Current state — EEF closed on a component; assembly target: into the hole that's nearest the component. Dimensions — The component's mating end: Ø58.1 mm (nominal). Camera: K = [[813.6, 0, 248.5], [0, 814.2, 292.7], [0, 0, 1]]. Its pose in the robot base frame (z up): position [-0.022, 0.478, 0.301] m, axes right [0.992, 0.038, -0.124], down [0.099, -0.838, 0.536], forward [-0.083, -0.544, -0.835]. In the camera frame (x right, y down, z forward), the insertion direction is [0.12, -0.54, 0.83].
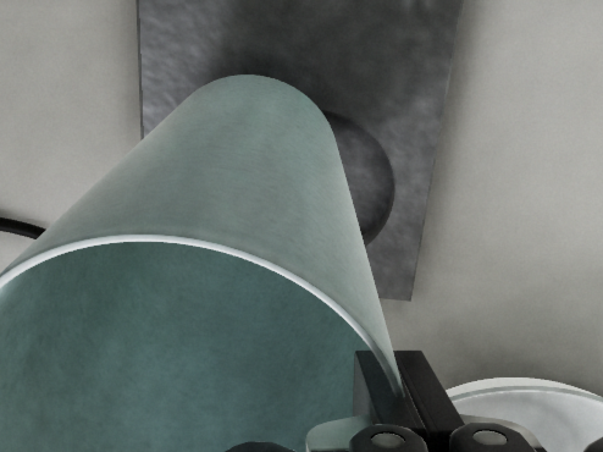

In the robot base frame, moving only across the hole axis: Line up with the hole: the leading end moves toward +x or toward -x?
+x

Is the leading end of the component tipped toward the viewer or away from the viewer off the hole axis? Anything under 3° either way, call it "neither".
neither

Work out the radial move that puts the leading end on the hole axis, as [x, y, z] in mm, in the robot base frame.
[18.8, -18.6, 0.0]

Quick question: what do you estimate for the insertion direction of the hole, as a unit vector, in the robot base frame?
[0.00, 0.00, -1.00]

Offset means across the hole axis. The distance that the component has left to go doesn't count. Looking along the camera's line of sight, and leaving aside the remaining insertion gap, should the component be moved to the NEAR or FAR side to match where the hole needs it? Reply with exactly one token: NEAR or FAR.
FAR

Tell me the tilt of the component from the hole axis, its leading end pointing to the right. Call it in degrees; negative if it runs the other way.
-1
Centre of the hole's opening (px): (308, 191)
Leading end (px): (250, 158)
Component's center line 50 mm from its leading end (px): (229, 233)
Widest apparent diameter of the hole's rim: 171 px
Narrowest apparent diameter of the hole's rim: 155 px
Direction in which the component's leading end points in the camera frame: [0.12, -0.55, 0.83]
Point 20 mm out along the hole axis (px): (304, 217)
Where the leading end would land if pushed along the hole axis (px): (257, 136)
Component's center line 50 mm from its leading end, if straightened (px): (228, 231)
